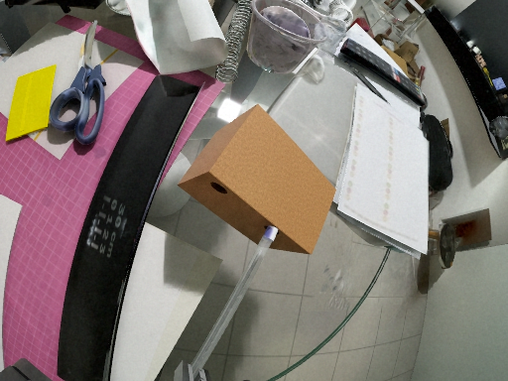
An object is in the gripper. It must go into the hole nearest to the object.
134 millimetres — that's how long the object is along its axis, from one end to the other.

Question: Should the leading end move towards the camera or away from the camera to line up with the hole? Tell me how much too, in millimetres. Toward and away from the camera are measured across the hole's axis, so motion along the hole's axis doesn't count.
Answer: Hard to tell from this view: somewhere between 1 mm away and 11 mm away. A closer look or another angle would help.
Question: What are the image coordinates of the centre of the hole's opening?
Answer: [271, 230]
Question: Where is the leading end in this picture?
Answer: [273, 227]
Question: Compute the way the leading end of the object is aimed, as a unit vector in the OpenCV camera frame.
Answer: [0.45, -0.79, 0.42]
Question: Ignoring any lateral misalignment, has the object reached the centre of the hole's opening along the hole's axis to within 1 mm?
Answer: Yes
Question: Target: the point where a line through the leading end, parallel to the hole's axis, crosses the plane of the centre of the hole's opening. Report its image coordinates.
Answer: [273, 227]
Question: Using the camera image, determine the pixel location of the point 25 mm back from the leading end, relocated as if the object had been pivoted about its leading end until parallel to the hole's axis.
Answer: [256, 259]
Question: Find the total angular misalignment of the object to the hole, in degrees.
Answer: 1
